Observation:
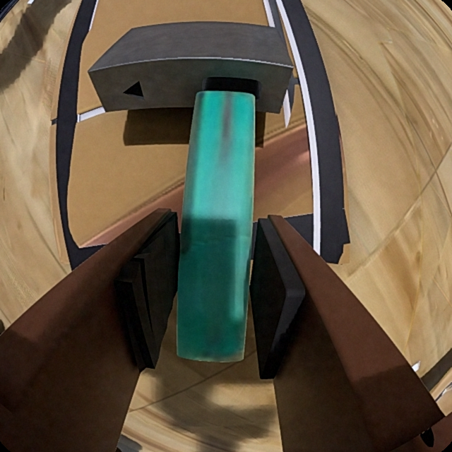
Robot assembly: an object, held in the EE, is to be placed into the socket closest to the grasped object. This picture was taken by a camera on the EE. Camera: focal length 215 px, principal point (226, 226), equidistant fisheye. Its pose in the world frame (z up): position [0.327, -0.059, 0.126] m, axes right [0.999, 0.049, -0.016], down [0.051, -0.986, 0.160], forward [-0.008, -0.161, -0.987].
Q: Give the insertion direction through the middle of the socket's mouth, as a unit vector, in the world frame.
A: [0.00, 0.87, -0.50]
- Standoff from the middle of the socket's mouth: 2.4 mm
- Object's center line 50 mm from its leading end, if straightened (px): (215, 211)
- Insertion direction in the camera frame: [0.05, -0.94, 0.35]
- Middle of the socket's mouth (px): (231, 89)
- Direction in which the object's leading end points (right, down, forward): [0.06, -0.99, 0.09]
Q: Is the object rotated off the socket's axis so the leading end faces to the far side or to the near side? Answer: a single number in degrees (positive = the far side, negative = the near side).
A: -15
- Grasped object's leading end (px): (225, 97)
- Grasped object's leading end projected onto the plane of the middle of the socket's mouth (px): (225, 93)
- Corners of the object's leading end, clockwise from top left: (197, 87), (254, 90), (251, 106), (199, 103)
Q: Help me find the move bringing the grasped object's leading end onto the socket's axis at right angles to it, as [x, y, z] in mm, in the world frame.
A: [2.3, 1.0, 1.8]
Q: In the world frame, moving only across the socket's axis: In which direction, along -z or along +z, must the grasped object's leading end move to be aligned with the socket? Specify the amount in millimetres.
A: +z, 1.8 mm
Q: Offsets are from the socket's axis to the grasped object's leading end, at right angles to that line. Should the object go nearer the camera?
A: Yes
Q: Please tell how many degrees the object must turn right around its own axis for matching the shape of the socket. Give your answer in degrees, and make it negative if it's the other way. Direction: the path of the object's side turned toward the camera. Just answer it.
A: 0
